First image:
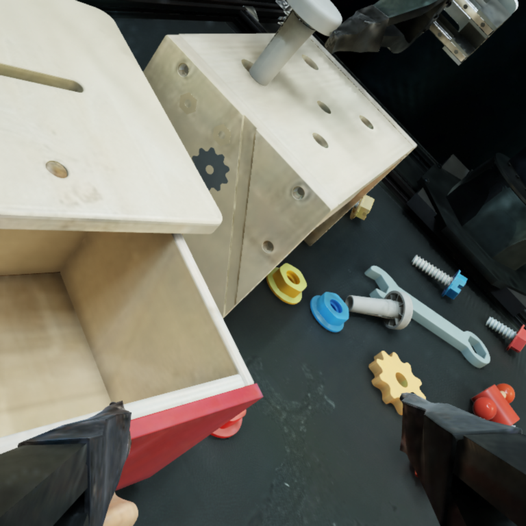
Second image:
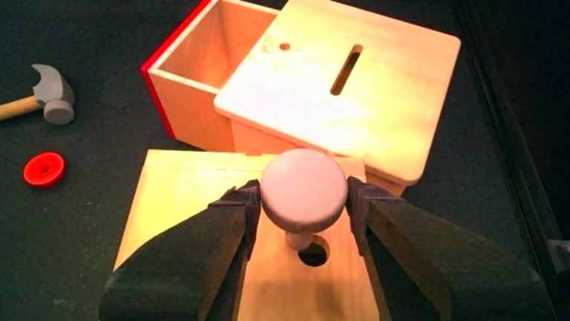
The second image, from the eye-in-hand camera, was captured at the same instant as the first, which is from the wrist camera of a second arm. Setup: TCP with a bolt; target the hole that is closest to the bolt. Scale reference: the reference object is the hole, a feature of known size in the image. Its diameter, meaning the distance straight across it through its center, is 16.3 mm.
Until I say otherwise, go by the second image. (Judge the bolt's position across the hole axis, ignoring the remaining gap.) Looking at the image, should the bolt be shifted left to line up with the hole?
No
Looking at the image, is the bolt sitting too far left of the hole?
Yes
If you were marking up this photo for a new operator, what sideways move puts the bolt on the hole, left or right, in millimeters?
Right, 8.7 mm
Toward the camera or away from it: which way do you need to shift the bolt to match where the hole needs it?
Toward
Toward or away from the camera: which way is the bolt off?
Away from the camera
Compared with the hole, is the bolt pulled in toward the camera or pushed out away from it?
Pushed out
